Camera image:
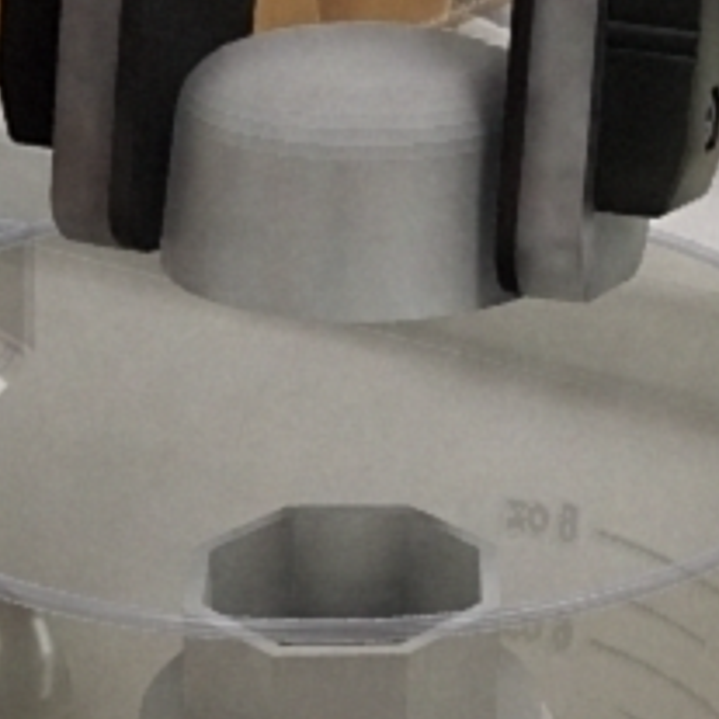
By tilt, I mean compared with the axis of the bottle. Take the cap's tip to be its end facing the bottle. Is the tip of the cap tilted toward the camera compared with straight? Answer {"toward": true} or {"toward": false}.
{"toward": true}

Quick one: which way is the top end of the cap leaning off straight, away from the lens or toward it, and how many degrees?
Away from the lens, 3°

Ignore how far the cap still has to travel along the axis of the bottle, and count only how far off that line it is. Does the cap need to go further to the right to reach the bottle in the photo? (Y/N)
N

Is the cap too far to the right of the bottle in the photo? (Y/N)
Y

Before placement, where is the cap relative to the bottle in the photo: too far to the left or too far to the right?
It's too far to the right.

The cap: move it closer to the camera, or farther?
Closer
